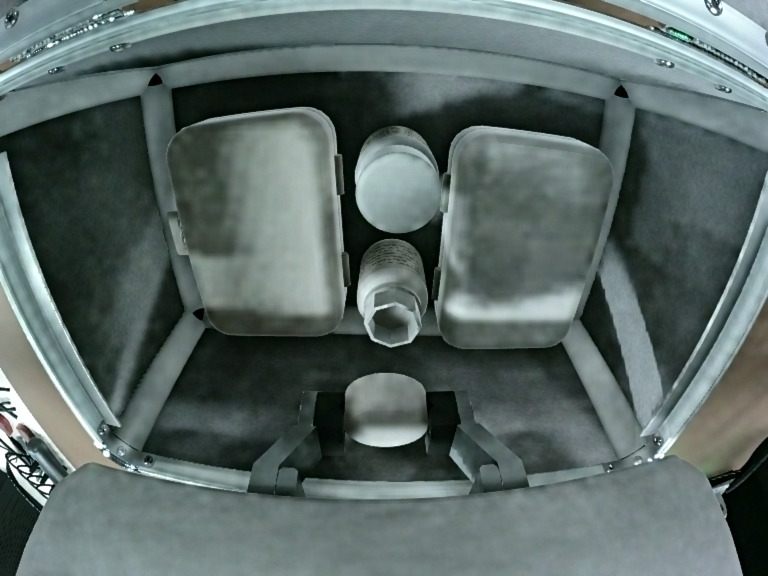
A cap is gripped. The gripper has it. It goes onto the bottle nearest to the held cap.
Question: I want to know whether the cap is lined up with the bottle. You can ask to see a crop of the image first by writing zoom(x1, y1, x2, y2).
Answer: zoom(280, 250, 480, 450)
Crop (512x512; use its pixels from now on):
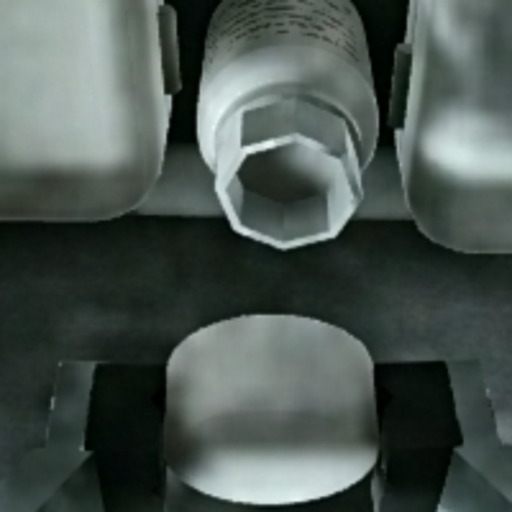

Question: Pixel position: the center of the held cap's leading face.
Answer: [270, 374]

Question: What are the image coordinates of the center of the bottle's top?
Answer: [289, 194]

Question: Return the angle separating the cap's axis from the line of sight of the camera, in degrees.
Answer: 57

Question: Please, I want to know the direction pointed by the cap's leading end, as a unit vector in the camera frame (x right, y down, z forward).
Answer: [-0.01, -0.65, 0.76]

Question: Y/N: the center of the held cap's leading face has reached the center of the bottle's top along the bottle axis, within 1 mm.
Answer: no

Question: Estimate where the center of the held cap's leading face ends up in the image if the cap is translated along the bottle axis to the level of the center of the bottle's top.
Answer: [270, 227]

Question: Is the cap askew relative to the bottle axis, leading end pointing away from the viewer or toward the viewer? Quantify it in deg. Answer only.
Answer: 8° toward

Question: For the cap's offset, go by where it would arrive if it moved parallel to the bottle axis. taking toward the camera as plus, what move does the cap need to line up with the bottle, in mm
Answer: +7.1 mm
